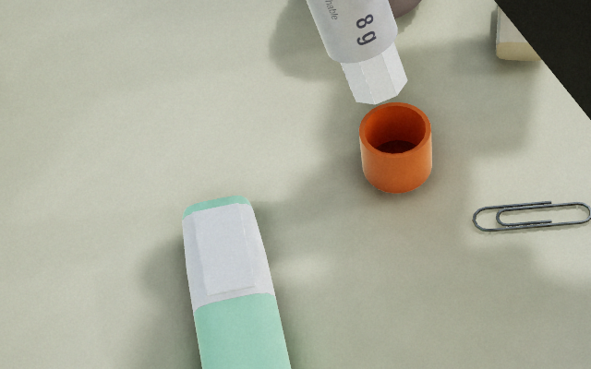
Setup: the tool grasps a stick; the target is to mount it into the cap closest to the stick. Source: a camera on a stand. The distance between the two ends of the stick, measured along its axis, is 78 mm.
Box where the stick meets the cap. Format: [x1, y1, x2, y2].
[250, 0, 510, 260]
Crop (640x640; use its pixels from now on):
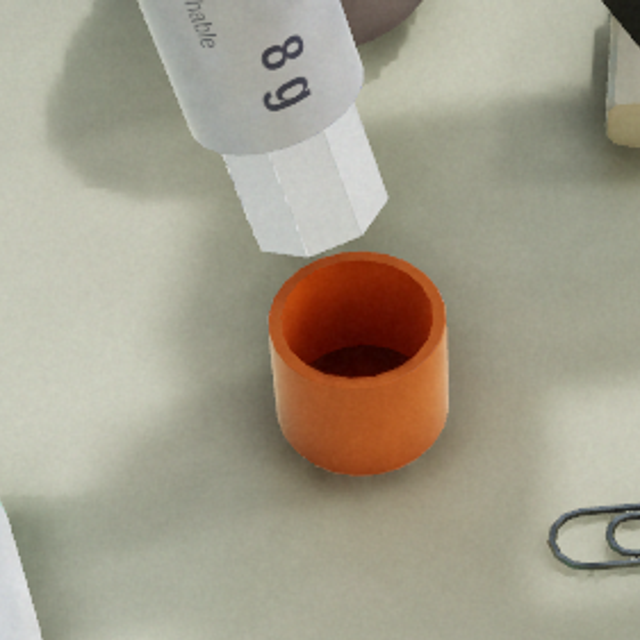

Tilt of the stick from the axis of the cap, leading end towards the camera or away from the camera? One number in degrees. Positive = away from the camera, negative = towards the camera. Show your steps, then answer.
Leading end at [317, 209]
20 mm back along its center line: [266, 73]
If it were straight, that would be at [308, 90]
The difference has a component of 25.4 px away from the camera
At about 6.58 px/mm, that's 25.4 / 6.58 = 3.9 mm
Its tail end leans asin(3.9 / 20) = 11° that way, so its leading end points towards the camera
Final answer: -11

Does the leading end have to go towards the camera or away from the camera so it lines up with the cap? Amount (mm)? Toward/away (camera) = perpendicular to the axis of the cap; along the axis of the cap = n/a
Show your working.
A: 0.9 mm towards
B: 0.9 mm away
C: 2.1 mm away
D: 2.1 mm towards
Leading end at [317, 209], cap at [356, 318]
Gap along the axis ≈ 19.4 mm
Pushed straight in, it lands at [325, 314]
Its miss has a component of 6.0 px away from the camera
Scale that way ≈ 6.42 px/mm
Offset = 6.0 / 6.42 = 0.9 mm
Final answer: A

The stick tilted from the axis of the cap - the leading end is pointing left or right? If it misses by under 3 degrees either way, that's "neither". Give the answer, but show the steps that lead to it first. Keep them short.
Leading end at [317, 209]
20 mm back along its center line: [266, 73]
If it were straight, that would be at [308, 90]
The difference has a component of 41.0 px left
At about 9.07 px/mm, that's 41.0 / 9.07 = 4.5 mm
Its tail end leans asin(4.5 / 20) = 13° that way, so its leading end points right
Final answer: Right

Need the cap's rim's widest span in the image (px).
153

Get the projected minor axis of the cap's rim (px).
118

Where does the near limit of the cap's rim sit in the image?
[361, 378]

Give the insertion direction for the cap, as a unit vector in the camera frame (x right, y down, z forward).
[0.11, 0.59, 0.80]

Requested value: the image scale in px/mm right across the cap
8.3

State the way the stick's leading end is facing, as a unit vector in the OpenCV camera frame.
[0.33, 0.70, 0.63]

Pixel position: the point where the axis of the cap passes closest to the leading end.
[350, 213]
